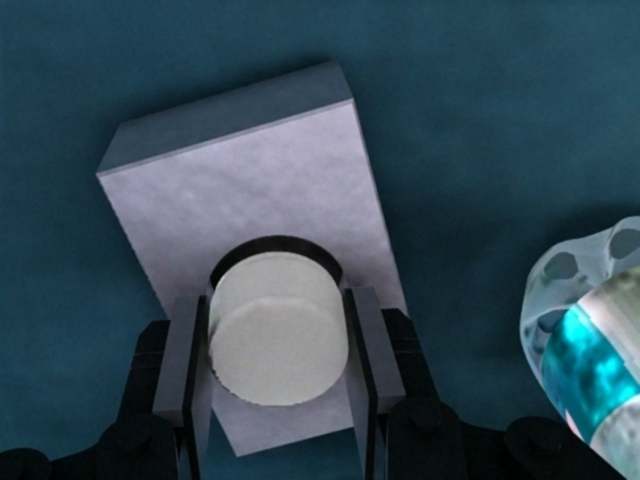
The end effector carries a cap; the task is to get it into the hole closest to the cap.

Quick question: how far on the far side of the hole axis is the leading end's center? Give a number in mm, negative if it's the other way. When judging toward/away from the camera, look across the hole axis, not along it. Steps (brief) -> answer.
Leading end at x=276, y=305, hole at x=277, y=296
Gap along the axis ≈ 0.6 mm
Pushed straight in, it lands at x=276, y=303
Its miss has a component of 7.2 px away from the camera
Scale that way ≈ 3.46 px/mm
Offset = 7.2 / 3.46 = 2.1 mm
Answer: 2.1
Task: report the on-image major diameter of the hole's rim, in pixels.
141 px
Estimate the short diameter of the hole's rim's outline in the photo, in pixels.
116 px
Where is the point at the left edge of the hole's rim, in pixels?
x=206, y=300
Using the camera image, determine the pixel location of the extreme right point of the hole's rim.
x=347, y=292
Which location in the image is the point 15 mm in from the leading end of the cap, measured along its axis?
x=278, y=345
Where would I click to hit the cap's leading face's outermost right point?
x=340, y=301
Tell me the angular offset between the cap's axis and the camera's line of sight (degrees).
36 deg
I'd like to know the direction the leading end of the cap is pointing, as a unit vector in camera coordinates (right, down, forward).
[-0.08, -0.50, 0.86]
